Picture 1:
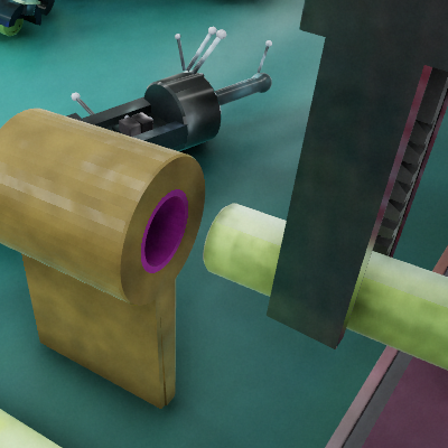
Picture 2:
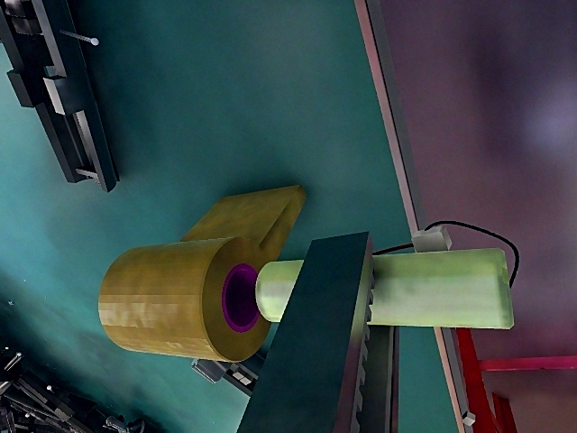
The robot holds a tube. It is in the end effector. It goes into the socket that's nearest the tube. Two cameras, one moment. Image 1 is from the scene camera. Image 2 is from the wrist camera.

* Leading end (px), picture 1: [218, 235]
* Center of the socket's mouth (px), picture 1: [165, 231]
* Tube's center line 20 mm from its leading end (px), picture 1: [317, 273]
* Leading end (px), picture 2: [269, 291]
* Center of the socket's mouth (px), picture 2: [243, 297]
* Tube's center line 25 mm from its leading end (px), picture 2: [366, 289]
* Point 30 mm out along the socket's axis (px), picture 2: [349, 297]
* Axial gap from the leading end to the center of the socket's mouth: 10 mm
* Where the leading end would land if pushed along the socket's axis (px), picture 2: [236, 291]
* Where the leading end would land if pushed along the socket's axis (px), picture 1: [173, 219]
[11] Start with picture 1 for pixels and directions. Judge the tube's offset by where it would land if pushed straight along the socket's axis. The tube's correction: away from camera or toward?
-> Toward the camera.
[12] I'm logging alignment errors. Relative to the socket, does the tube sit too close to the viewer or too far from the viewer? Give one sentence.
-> It sits too far from the viewer.
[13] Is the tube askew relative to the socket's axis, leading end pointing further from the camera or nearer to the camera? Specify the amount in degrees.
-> 1° nearer
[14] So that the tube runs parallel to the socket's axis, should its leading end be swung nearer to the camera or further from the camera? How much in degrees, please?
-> 1° further
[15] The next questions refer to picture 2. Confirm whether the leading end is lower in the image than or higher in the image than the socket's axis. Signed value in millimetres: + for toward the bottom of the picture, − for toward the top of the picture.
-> -2
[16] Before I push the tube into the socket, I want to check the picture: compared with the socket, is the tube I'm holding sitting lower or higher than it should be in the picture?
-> higher
